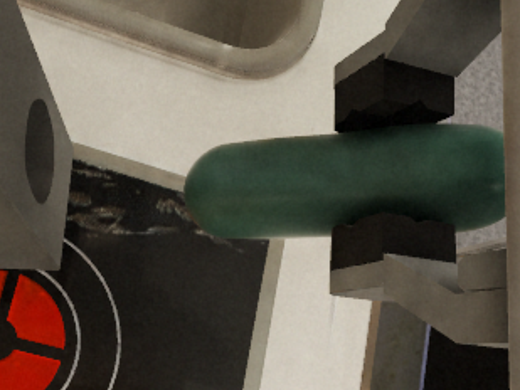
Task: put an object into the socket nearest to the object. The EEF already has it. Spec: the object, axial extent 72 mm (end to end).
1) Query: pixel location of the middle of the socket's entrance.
(40, 150)
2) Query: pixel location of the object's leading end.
(185, 193)
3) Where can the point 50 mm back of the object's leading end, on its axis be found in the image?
(409, 182)
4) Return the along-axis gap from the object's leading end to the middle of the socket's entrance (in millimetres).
34.8 mm
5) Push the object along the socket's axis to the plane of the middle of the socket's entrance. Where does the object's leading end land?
(52, 192)
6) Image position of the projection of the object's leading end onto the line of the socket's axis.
(185, 150)
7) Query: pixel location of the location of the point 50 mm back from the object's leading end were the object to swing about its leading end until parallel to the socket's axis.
(397, 195)
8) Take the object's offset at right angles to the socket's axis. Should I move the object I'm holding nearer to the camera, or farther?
I should move it nearer.
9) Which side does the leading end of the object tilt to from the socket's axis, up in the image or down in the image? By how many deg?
down, 4°
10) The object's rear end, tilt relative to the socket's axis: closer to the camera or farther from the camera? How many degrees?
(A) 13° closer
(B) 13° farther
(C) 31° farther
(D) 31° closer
A
